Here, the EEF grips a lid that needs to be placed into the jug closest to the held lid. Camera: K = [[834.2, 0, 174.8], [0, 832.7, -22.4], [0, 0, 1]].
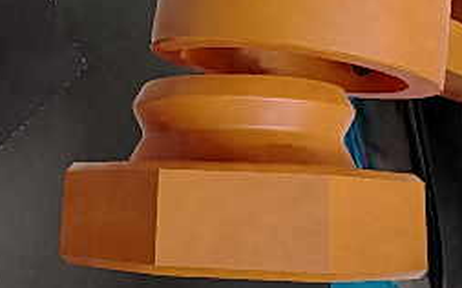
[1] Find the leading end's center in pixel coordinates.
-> (242, 90)
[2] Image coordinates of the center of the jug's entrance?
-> (292, 72)
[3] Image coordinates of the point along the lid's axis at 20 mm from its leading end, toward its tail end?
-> (240, 242)
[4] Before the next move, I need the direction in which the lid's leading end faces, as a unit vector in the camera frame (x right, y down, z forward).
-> [0.04, -0.96, 0.27]
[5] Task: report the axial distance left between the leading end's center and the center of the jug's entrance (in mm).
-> 4 mm
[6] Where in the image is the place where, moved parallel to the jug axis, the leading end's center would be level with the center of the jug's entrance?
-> (246, 64)
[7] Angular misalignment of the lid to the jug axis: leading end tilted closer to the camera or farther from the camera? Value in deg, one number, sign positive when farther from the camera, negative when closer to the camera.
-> 1
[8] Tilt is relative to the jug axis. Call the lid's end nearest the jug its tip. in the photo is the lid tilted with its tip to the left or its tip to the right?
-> left
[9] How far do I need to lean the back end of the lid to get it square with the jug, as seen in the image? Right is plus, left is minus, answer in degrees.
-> -7°
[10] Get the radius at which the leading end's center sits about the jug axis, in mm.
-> 6 mm
